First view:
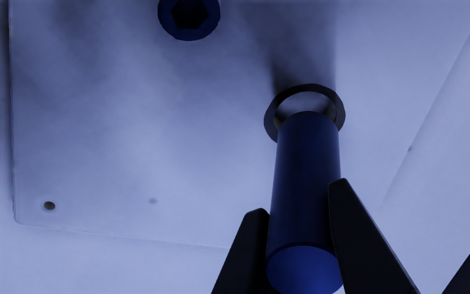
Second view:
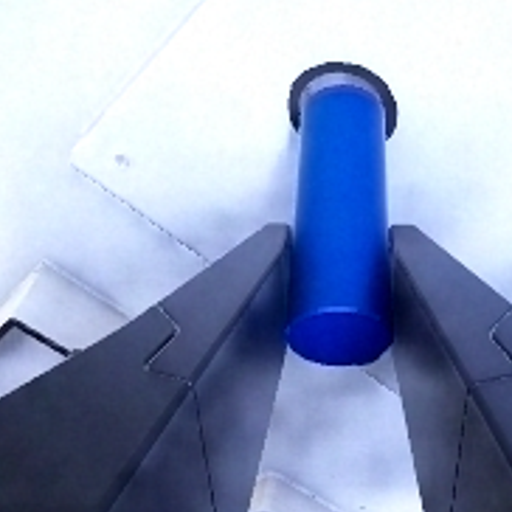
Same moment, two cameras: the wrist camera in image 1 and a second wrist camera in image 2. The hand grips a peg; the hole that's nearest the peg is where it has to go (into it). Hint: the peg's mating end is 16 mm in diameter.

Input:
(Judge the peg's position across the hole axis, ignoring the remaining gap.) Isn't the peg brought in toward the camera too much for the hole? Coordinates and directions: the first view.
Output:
No
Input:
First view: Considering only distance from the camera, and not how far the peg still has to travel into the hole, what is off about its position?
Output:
It is too far from the camera
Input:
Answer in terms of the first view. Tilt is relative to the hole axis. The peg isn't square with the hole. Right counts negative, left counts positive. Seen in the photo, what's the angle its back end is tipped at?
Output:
9°
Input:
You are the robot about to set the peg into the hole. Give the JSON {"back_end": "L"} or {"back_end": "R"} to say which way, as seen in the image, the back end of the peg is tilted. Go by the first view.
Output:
{"back_end": "L"}
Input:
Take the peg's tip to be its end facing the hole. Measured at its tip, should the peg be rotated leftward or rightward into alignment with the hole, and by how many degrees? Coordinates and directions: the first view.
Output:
Leftward, 9°
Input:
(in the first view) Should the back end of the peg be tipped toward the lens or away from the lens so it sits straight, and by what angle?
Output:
Away from the lens, 7°
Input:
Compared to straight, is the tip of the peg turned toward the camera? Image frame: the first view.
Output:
No
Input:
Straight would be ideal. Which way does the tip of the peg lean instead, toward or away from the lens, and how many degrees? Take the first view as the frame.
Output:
Away from the lens, 7°
